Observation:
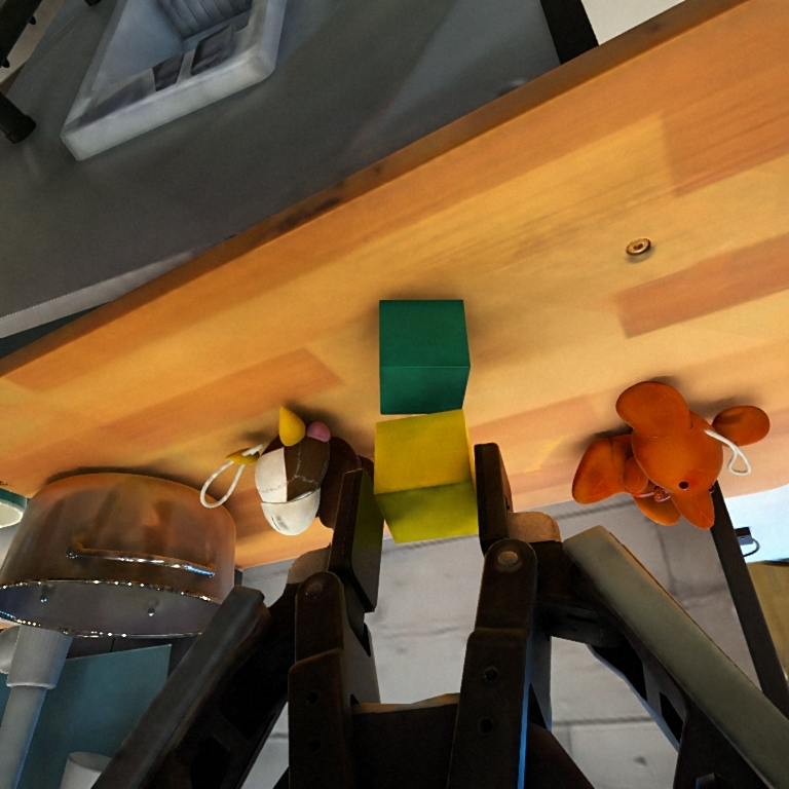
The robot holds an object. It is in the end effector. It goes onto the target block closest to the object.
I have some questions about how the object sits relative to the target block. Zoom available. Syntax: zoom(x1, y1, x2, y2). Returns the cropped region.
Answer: zoom(310, 320, 540, 550)
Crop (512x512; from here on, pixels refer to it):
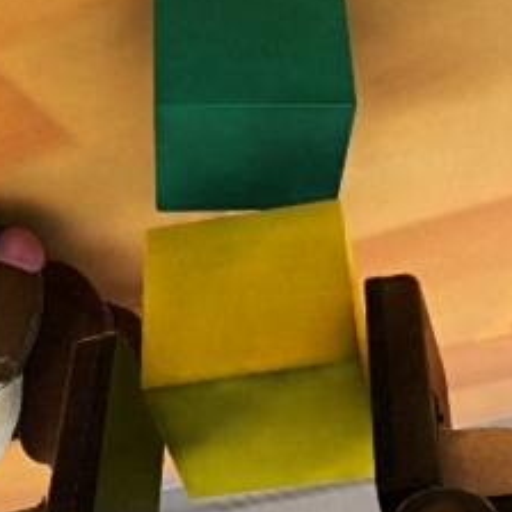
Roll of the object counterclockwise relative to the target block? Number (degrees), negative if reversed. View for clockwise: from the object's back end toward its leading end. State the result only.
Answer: 13.3
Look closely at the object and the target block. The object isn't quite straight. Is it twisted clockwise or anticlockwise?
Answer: anticlockwise
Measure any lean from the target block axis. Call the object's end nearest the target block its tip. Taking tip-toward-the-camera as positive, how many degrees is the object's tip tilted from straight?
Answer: -12.1 degrees
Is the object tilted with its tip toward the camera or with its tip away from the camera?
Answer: It's tilted 12.1° with its tip away from the camera.
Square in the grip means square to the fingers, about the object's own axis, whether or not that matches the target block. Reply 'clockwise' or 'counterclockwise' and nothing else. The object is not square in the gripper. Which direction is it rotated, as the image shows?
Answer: clockwise
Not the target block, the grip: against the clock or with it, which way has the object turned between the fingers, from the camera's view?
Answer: with
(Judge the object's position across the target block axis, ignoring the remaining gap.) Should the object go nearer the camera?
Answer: Yes
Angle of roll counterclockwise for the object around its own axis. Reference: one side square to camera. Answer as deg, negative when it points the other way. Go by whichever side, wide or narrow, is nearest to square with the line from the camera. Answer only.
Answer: 8.4
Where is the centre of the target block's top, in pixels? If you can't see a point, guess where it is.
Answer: (250,163)
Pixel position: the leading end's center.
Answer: (259,274)
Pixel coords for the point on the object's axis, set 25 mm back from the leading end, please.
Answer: (267,411)
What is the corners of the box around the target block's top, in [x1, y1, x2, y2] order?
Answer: [152, 105, 359, 214]
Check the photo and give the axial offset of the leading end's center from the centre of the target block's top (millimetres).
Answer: 13.1 mm
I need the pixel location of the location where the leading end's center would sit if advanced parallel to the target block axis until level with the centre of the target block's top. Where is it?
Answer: (255,202)
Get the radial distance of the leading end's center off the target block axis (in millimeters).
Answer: 11.4 mm
